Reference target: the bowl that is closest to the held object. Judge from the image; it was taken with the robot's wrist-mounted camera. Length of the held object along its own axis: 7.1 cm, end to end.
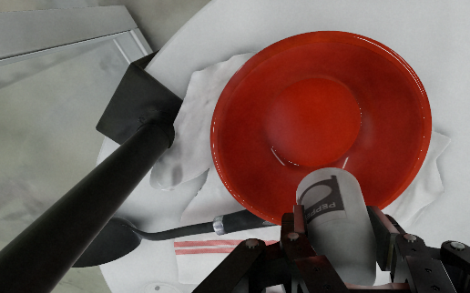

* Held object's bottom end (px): (327, 194)
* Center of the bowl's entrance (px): (319, 153)
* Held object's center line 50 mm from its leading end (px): (340, 249)
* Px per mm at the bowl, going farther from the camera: 1.2
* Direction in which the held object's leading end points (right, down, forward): [0.00, -0.55, 0.84]
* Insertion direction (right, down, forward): [0.00, -0.56, 0.83]
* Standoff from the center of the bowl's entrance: 30 mm
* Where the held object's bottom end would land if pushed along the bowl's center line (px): (323, 171)
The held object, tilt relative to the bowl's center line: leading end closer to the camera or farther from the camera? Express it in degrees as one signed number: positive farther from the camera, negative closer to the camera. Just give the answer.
1
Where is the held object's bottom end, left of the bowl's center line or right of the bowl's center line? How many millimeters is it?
0 mm
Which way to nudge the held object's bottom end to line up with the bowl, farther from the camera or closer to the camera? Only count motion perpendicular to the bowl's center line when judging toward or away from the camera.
Closer
